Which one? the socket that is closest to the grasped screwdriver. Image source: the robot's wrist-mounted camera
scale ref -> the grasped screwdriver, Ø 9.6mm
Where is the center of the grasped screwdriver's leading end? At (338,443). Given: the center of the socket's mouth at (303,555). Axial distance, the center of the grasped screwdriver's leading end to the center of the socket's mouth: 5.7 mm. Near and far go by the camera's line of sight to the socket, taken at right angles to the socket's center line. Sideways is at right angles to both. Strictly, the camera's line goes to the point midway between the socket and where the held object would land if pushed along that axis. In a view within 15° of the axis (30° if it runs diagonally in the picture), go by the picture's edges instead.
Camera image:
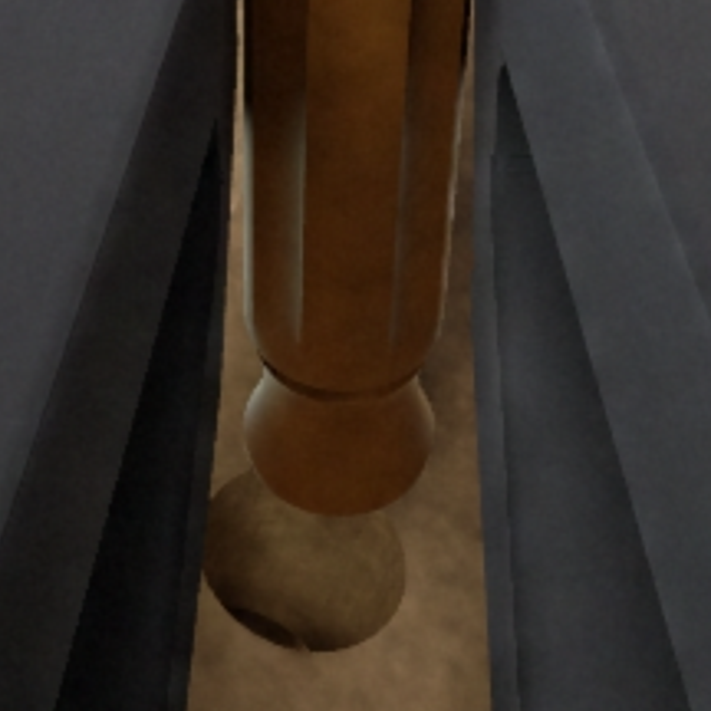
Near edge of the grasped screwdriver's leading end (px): (303,517)
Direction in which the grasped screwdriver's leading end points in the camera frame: [-0.03, 0.70, 0.71]
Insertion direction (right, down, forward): [-0.28, 0.67, 0.69]
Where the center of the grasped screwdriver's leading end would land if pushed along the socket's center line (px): (308,504)

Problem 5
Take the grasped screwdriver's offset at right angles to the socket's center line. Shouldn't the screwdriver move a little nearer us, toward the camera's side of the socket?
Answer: Yes

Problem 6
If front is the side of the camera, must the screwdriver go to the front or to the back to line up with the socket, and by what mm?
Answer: To the front, 3.0 mm.

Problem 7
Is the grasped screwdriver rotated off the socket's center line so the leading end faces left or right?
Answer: Right

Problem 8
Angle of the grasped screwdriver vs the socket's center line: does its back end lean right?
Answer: No
